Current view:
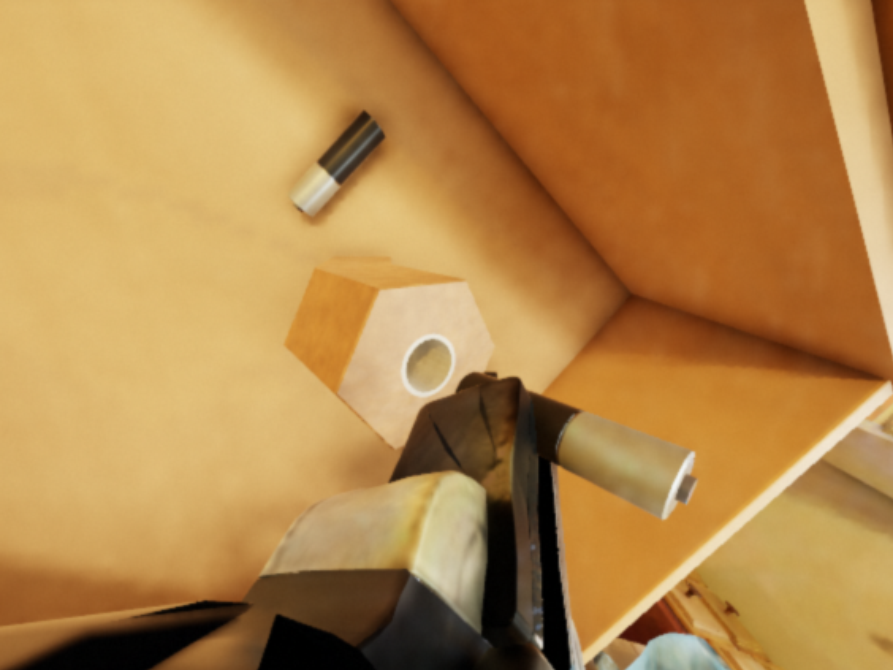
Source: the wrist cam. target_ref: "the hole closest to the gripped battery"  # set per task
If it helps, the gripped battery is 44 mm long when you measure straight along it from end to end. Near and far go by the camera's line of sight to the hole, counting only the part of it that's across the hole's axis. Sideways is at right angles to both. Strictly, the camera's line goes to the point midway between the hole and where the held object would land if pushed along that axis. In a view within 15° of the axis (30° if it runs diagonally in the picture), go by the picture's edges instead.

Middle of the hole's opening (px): (430, 366)
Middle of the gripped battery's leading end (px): (470, 393)
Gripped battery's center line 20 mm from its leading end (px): (544, 426)
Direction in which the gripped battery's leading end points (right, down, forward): [-0.71, -0.26, 0.66]
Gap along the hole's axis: 24 mm
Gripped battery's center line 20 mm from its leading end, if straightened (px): (541, 433)
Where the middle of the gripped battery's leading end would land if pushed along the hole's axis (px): (413, 361)

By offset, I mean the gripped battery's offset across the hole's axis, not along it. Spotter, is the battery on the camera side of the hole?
Yes

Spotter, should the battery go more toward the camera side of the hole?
No

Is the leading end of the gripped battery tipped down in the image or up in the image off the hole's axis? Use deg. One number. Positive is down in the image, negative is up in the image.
3.6

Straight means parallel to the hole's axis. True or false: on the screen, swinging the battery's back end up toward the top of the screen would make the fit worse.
True
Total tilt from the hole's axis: 3.6°
